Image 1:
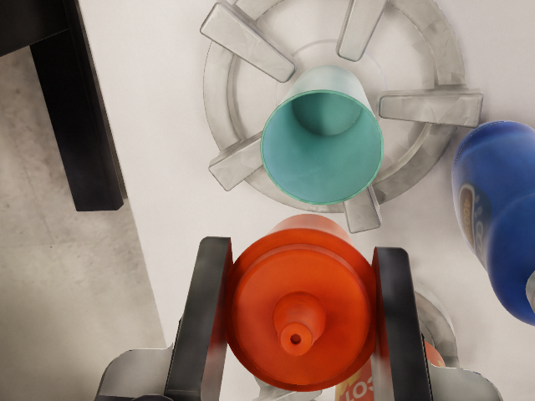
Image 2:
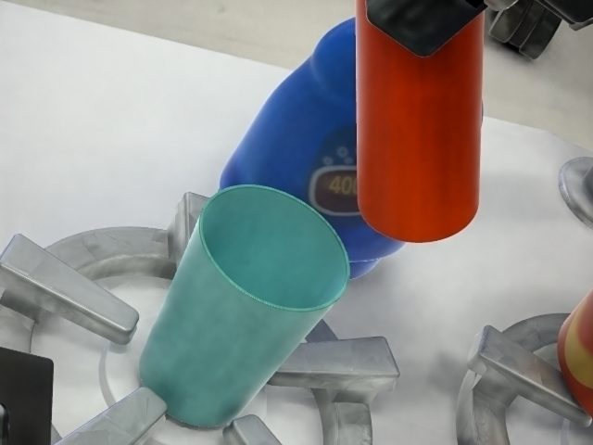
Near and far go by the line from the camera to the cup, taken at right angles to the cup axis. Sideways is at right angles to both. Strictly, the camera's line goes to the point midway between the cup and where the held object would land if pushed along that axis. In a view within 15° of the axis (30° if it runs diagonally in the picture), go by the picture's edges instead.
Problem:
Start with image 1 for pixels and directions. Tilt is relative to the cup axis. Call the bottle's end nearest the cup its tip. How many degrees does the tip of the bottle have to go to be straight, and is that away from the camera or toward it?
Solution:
26°, toward the camera
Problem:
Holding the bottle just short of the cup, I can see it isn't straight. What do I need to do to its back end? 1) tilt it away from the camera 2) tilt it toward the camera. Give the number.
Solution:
1
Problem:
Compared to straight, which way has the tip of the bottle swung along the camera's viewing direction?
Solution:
Away from the camera
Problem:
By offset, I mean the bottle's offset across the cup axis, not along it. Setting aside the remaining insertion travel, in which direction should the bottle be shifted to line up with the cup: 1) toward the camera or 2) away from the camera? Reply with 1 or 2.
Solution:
1
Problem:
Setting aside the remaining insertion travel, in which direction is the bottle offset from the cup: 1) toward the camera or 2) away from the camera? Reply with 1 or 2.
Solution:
2
